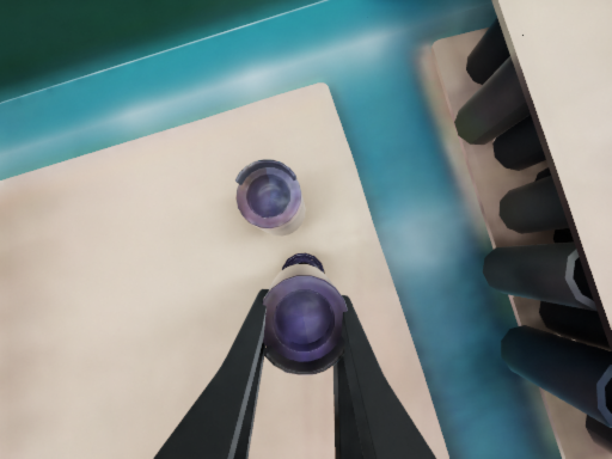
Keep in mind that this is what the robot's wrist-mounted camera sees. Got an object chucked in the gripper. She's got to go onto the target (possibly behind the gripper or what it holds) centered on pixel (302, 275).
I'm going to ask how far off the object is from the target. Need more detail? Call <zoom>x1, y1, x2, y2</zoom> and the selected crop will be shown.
<zoom>240, 240, 360, 360</zoom>
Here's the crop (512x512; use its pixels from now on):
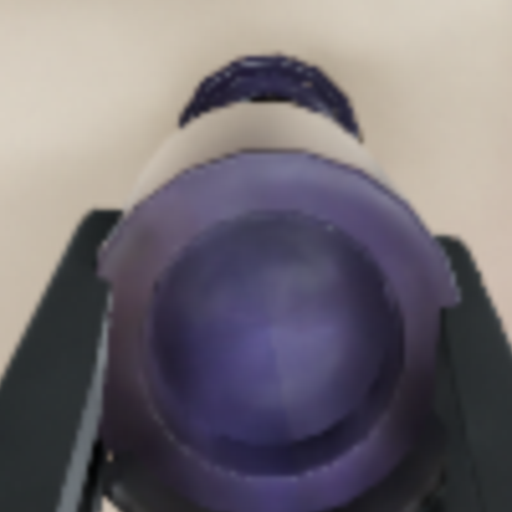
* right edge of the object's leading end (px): [396, 234]
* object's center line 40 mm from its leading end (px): [271, 334]
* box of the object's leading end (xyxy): [126, 101, 394, 370]
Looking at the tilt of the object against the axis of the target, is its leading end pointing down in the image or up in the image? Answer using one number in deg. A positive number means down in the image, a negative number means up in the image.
-4
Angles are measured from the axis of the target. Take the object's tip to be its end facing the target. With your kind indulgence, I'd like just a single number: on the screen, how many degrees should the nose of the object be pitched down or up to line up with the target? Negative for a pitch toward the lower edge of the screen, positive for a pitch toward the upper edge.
-4°
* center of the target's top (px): [266, 150]
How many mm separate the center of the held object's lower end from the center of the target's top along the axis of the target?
Can't tell exactly from nearly end-on: probably 6 to 23 mm. A look from the side would help.
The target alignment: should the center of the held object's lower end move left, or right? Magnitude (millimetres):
0 mm
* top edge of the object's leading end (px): [261, 99]
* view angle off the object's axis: 11°
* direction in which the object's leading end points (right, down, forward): [-0.04, 0.03, 1.00]
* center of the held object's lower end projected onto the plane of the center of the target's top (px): [270, 216]
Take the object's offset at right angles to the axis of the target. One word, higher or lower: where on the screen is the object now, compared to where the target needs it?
lower
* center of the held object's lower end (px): [261, 235]
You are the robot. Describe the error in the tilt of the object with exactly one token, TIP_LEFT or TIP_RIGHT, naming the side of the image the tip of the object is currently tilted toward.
TIP_LEFT
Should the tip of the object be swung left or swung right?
It should be swung right.
